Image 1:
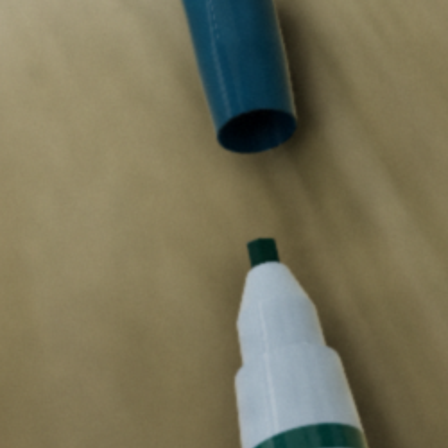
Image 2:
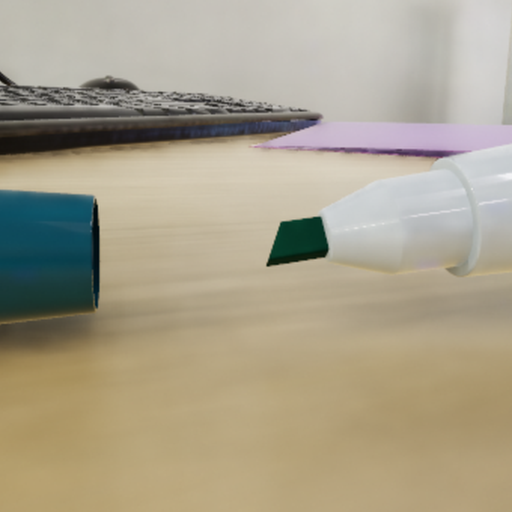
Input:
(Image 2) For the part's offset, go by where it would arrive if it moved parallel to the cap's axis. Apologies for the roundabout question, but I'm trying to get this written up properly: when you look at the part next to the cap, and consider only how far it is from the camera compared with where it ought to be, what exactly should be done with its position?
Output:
Move it farther from the camera
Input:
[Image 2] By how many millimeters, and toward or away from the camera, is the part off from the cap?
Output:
3.7 mm toward the camera.
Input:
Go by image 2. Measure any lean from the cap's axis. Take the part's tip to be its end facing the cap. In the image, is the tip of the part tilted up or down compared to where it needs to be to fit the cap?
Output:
down
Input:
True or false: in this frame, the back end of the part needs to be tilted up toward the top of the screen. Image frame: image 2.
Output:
False
